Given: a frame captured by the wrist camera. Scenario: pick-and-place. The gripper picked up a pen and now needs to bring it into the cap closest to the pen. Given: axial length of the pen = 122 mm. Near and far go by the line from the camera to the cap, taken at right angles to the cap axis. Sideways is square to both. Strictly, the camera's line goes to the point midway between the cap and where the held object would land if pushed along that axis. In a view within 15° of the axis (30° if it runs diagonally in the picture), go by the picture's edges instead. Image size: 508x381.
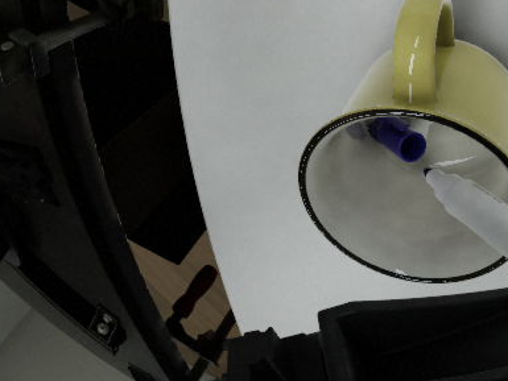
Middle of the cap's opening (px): (412, 147)
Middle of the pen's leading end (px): (424, 169)
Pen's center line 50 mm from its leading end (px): (494, 221)
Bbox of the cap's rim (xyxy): [400, 134, 424, 160]
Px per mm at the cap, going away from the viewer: 1.7
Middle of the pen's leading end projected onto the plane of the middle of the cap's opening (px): (396, 149)
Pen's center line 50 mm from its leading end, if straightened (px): (498, 220)
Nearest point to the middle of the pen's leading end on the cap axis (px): (441, 167)
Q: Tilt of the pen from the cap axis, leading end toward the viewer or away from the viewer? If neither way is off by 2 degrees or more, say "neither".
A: neither
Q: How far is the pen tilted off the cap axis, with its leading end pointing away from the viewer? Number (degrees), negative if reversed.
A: 1
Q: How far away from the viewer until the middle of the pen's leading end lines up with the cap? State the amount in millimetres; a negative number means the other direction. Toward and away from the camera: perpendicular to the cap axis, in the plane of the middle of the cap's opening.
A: 7
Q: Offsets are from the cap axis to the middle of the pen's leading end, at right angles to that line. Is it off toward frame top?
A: No
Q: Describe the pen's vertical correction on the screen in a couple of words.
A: Move it up
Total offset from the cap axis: 9 mm
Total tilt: 2 degrees
